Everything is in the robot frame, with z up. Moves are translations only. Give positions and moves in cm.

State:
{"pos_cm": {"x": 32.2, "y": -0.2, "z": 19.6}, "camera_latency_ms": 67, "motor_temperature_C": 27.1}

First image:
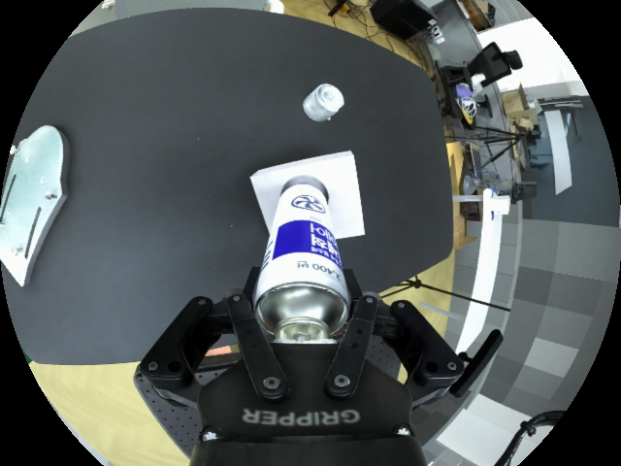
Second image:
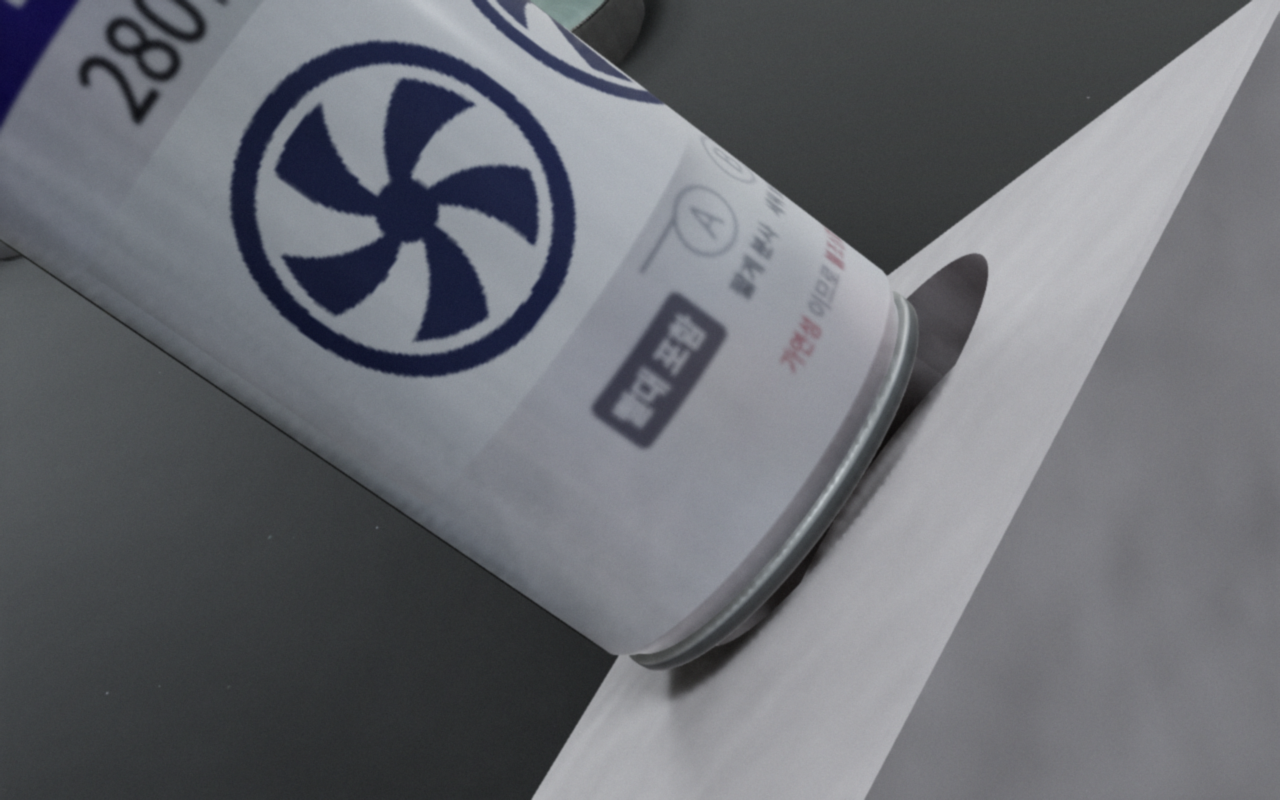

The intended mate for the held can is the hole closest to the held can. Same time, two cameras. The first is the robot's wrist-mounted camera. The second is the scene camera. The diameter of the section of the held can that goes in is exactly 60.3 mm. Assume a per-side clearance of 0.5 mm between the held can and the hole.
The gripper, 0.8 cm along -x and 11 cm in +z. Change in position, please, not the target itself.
{"x": -0.8, "y": 0.0, "z": 11.0}
